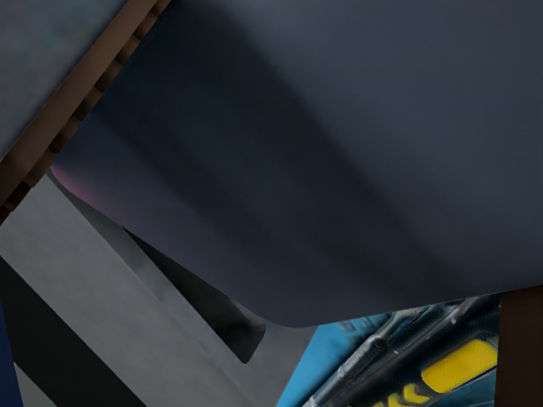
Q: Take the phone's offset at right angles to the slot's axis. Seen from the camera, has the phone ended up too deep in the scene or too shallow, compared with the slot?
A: Too shallow

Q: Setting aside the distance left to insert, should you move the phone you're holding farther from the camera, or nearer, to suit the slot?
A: Farther

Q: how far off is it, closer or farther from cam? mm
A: closer, 3 mm

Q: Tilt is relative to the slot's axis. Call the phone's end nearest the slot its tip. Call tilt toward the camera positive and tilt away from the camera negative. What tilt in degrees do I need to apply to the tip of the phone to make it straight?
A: +11°

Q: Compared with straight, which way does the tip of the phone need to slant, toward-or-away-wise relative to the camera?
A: Toward the camera

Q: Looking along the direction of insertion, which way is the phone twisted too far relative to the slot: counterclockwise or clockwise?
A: counterclockwise

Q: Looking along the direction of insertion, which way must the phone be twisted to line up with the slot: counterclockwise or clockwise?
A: clockwise

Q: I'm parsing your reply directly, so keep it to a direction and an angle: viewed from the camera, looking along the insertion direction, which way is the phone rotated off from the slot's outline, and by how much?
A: counterclockwise 12°

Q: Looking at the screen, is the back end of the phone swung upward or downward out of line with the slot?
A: upward

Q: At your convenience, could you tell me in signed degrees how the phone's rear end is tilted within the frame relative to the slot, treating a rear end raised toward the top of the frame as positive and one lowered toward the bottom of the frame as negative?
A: +4°

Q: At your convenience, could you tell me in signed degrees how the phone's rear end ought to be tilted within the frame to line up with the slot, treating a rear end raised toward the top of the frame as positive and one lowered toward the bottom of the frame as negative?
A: -4°

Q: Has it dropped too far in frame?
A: Yes
